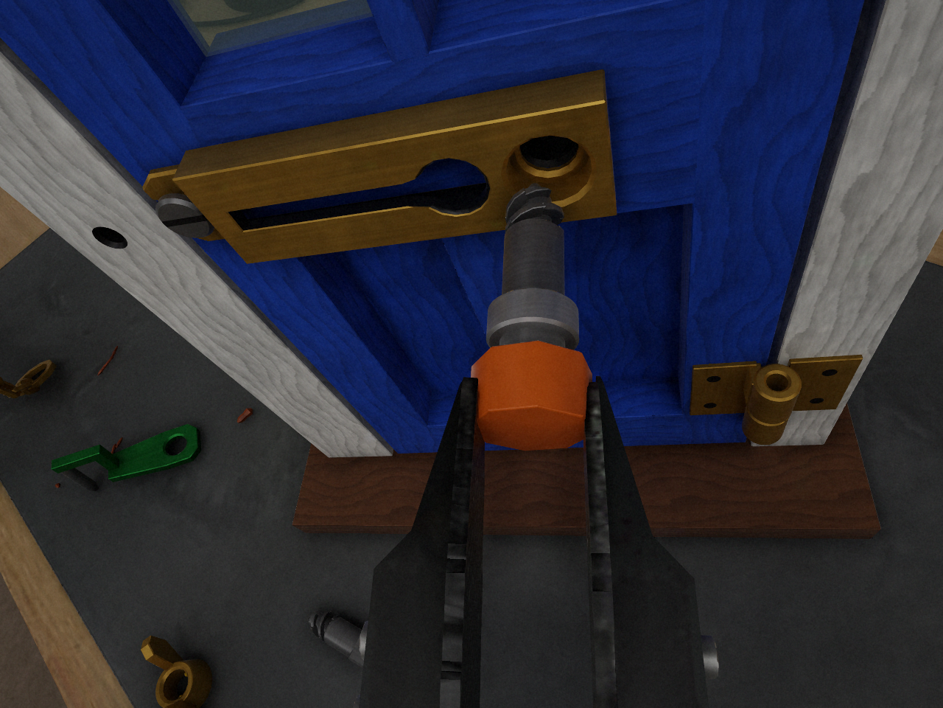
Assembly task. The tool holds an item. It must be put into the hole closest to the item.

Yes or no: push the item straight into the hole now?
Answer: No. Swing the item's rear end 3.7° closer to the camera, pivoting on its leading end. Shift the item 2.8 mm right and 2.7 mm closer to the camera. Then slide it straight in.

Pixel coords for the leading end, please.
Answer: [535, 185]

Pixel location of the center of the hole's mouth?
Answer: [548, 173]

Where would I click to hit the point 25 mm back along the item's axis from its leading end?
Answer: [533, 283]

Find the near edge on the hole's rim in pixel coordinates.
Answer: [549, 137]

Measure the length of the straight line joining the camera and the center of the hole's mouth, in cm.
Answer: 13.2 cm

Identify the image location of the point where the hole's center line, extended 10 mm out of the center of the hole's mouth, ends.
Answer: [547, 207]

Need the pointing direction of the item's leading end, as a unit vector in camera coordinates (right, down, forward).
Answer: [0.06, -0.89, 0.46]

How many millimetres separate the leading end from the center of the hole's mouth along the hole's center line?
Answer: 0.9 mm

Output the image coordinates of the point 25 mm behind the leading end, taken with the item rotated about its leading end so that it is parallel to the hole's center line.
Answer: [532, 278]

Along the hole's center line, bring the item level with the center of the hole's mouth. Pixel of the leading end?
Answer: [535, 182]
